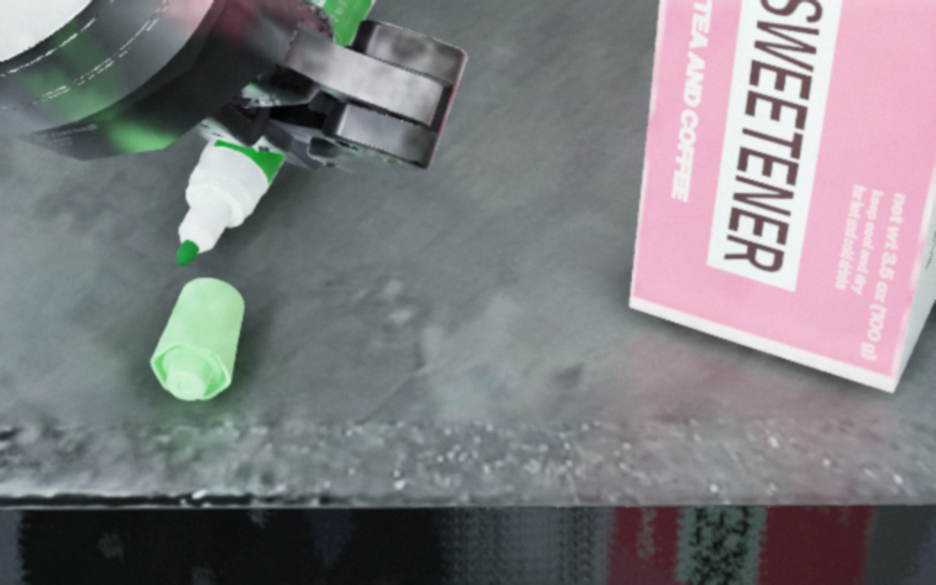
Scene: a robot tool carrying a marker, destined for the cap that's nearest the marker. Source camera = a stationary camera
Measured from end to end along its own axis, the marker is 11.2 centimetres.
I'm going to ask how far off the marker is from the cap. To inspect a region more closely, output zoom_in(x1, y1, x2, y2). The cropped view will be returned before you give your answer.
zoom_in(10, 110, 260, 360)
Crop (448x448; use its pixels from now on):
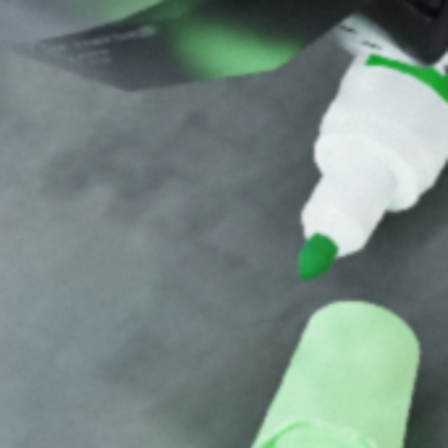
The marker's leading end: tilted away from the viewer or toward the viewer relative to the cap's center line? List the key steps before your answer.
Leading end at [304, 278]
30 mm back along its center line: [400, 113]
If it were straight, that would be at [355, 124]
The difference has a component of 29.7 px toward the viewer
At about 5.26 px/mm, that's 29.7 / 5.26 = 5.6 mm
Its tail end leans asin(5.6 / 30) = 11° that way, so its leading end points away from the viewer
Answer: Away
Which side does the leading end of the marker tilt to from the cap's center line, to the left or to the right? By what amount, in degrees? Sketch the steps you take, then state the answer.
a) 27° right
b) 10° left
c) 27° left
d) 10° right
Leading end at [304, 278]
30 mm back along its center line: [400, 113]
If it were straight, that would be at [355, 124]
The difference has a component of 39.8 px to the right
At about 7.46 px/mm, that's 39.8 / 7.46 = 5.3 mm
Its tail end leans asin(5.3 / 30) = 10° that way, so its leading end points to the left
Answer: b
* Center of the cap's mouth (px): [362, 342]
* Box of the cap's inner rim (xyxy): [311, 304, 414, 379]
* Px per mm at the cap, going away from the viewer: 5.2
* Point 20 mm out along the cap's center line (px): [395, 237]
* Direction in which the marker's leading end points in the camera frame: [-0.38, 0.74, -0.56]
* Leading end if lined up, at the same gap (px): [374, 305]
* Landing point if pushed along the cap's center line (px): [292, 314]
